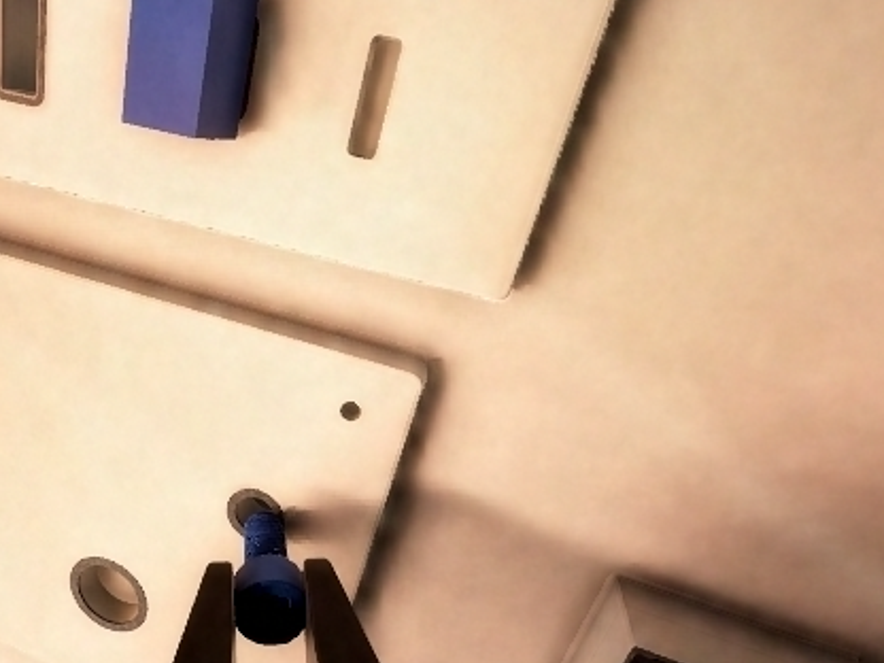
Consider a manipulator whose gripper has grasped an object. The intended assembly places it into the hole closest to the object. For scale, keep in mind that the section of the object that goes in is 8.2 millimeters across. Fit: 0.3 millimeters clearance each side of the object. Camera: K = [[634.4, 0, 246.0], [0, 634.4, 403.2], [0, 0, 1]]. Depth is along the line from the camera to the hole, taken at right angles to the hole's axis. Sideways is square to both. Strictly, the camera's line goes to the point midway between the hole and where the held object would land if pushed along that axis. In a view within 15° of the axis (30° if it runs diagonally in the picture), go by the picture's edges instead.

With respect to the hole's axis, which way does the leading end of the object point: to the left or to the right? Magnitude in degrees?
left, 17°
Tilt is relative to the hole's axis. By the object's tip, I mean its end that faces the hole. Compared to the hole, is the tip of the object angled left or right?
Left.
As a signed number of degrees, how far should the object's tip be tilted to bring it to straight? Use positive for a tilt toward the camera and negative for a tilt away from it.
+14°
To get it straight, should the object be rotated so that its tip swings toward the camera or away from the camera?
Toward the camera
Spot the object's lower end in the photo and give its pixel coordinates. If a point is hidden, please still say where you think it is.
(263, 528)
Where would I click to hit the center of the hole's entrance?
(254, 515)
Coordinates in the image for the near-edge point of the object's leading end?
(272, 512)
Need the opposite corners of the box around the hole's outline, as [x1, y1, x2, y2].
[234, 497, 275, 534]
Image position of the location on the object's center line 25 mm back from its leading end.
(270, 604)
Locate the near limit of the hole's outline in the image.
(264, 501)
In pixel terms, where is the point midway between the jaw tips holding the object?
(260, 570)
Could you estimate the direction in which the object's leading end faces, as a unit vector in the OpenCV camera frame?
[-0.02, -0.31, 0.95]
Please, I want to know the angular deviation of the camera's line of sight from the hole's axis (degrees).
37°
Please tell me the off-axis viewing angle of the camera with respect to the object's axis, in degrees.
29°
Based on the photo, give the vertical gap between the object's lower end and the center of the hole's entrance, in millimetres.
2.1 mm
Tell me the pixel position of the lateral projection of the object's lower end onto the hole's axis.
(251, 521)
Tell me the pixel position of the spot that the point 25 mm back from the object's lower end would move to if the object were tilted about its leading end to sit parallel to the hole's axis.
(215, 607)
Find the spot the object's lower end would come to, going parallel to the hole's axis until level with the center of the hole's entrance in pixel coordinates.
(267, 523)
